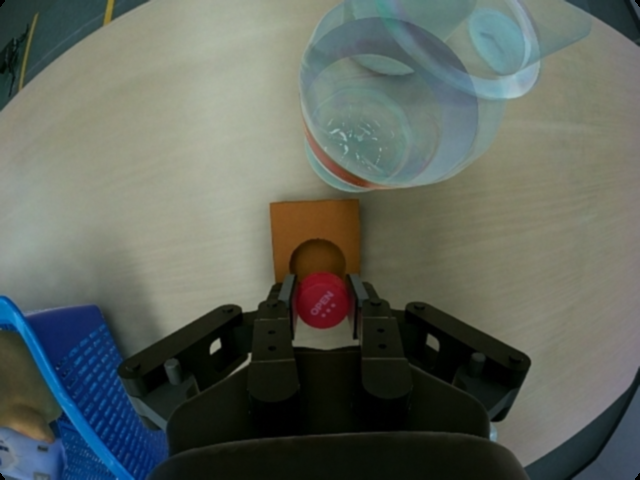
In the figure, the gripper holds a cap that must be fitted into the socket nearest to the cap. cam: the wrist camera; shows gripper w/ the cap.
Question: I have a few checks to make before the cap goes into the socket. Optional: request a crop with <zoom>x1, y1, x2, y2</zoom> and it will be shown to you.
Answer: <zoom>230, 220, 400, 390</zoom>
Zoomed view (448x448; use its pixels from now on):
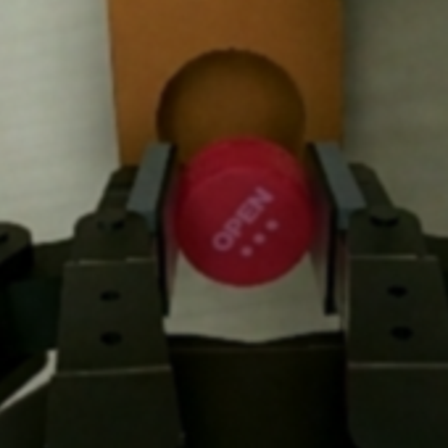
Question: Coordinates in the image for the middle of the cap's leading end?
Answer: (242, 198)
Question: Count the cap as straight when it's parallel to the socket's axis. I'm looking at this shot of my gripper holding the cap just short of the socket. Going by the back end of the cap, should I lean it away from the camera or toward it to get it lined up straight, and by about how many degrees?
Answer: Toward the camera, 4°
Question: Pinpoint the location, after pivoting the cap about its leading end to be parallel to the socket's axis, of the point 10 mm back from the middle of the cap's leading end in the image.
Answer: (244, 216)
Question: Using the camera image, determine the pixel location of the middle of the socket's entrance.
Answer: (230, 122)
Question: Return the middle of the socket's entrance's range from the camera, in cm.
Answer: 16.7 cm
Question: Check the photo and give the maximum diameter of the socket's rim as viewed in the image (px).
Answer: 150
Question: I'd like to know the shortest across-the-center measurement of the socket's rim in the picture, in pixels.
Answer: 143
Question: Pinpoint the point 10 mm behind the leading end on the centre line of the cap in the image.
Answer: (243, 219)
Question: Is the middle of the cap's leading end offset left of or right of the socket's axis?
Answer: Right
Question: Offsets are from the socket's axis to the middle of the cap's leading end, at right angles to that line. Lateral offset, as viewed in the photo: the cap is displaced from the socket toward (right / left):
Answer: Right
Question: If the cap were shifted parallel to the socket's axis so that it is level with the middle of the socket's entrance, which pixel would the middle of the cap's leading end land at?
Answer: (241, 176)
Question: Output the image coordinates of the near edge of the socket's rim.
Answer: (226, 48)
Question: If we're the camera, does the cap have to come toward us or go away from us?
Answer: toward us
